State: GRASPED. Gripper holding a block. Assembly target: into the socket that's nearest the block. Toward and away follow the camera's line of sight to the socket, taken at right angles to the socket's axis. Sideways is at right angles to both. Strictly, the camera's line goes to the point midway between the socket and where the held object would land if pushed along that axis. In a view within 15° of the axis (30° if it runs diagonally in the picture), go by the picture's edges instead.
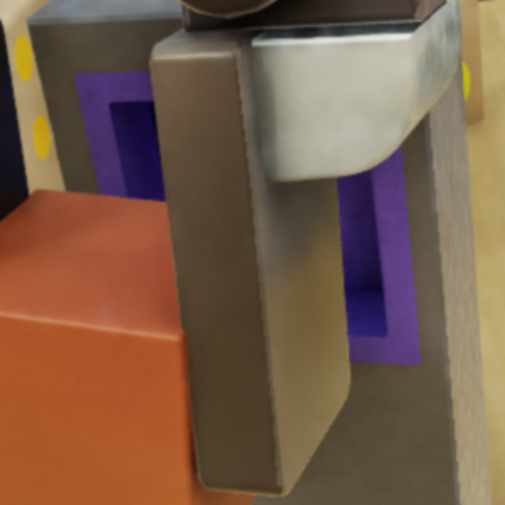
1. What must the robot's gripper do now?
Swing the block's rear end 3° right and 3° to the far side, pivoting on its leading end. Twist it 5° counterclockwise, as seen from its rear end. Move the block 1.7 mm right and 2.0 mm to the far side. Then guide it straight in.
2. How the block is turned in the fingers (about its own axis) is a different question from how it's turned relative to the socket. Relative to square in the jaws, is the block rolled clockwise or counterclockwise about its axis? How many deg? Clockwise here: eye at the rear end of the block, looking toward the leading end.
5° clockwise
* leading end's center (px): [163, 317]
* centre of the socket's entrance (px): [249, 220]
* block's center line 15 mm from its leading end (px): [100, 391]
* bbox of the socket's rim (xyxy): [107, 96, 388, 337]
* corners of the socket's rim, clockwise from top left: [107, 101], [363, 96], [388, 337], [153, 325]
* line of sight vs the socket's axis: 33°
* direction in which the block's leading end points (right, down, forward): [0.37, -0.45, 0.81]
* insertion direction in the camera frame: [0.35, -0.51, 0.78]
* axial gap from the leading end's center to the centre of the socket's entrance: 26.1 mm
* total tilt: 4°
